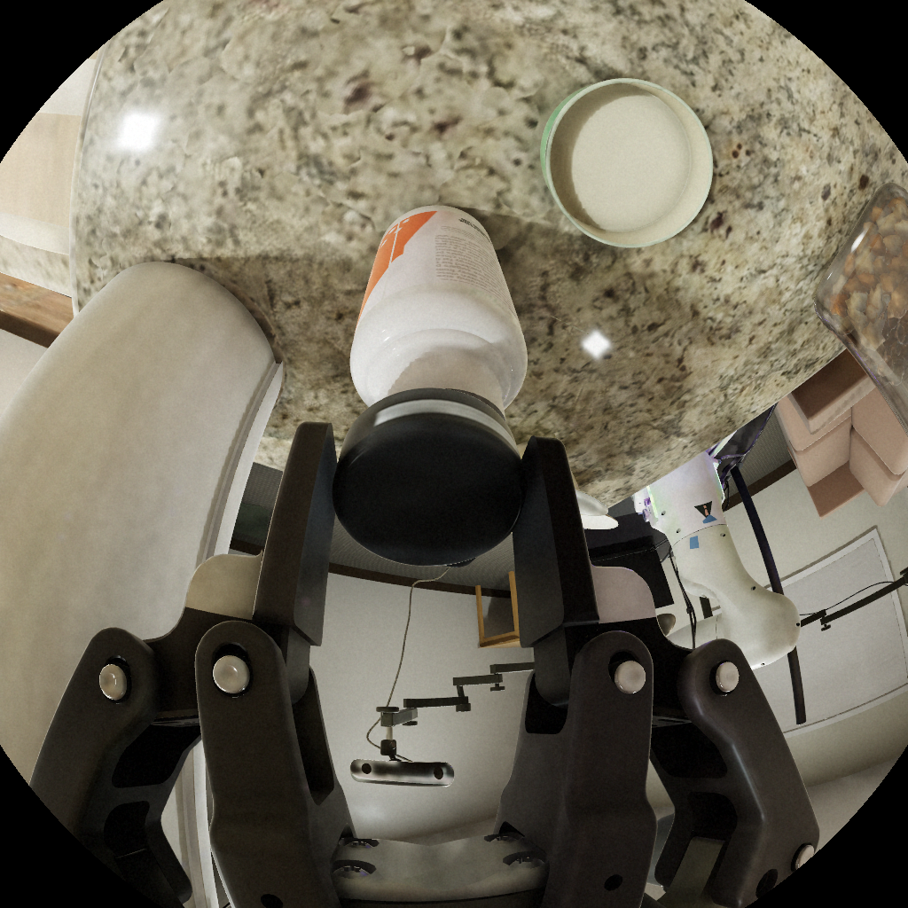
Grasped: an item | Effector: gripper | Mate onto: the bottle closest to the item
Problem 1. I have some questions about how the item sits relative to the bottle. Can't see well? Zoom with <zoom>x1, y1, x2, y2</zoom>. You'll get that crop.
<zoom>260, 280, 570, 590</zoom>
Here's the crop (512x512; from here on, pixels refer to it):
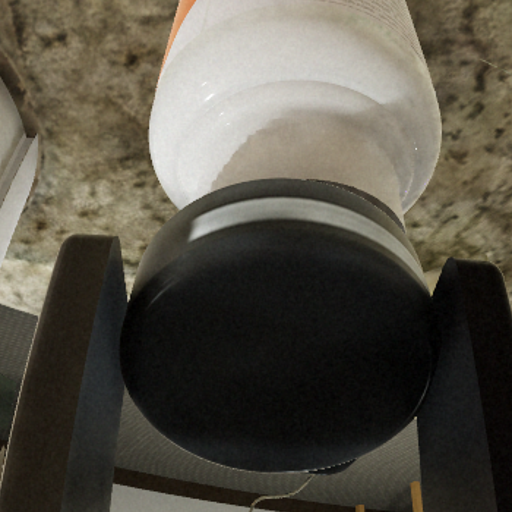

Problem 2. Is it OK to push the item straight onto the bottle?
No. Swing the item's back end 18° away from the camera, pivoting on its leading end. Shift the item 3.0 mm right. Then guide it straight on.

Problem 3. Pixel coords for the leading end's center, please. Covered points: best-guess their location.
(279, 308)

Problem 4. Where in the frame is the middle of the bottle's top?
(299, 257)

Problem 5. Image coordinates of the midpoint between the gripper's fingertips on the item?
(283, 291)

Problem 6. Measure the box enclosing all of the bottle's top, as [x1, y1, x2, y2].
[191, 179, 407, 316]

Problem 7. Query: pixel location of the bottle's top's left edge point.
(190, 260)

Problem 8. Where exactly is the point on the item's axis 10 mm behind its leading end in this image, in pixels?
(281, 357)

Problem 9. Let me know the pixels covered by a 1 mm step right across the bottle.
6.9

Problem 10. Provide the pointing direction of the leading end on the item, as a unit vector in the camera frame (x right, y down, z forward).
[-0.07, -0.59, 0.80]

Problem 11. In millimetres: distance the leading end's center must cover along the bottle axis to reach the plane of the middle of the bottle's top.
8.3 mm

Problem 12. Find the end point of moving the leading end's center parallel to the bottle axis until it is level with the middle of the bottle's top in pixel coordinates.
(279, 260)
